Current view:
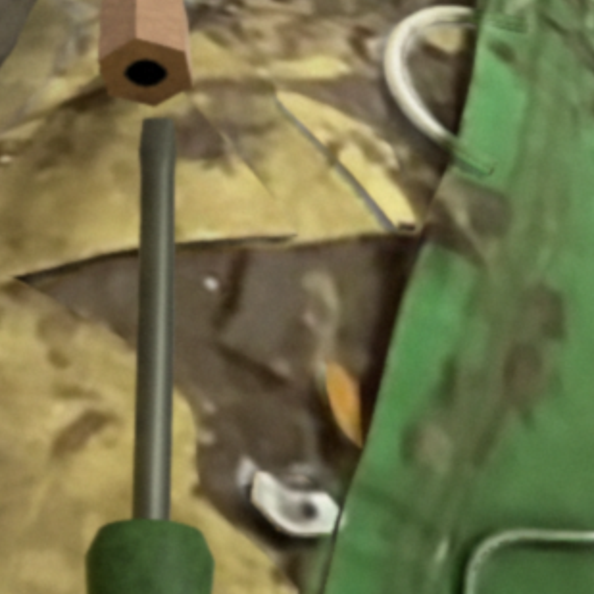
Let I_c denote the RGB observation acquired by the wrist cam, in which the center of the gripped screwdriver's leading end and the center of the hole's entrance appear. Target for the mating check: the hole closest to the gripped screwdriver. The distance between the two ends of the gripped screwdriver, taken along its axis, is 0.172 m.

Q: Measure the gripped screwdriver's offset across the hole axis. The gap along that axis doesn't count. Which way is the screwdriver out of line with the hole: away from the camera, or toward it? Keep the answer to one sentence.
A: It is out of line toward the camera.
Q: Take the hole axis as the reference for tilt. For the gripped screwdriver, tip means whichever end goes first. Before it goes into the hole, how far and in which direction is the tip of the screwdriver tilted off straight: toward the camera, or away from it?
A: 11.0° toward the camera
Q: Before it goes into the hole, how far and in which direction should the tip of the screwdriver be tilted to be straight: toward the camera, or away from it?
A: 11.0° away from the camera
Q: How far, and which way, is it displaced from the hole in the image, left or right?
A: 1.8 mm right
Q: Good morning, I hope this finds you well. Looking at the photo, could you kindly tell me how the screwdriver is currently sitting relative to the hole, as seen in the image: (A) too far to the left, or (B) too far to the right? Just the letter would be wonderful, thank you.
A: B
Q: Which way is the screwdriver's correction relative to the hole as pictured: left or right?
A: Left
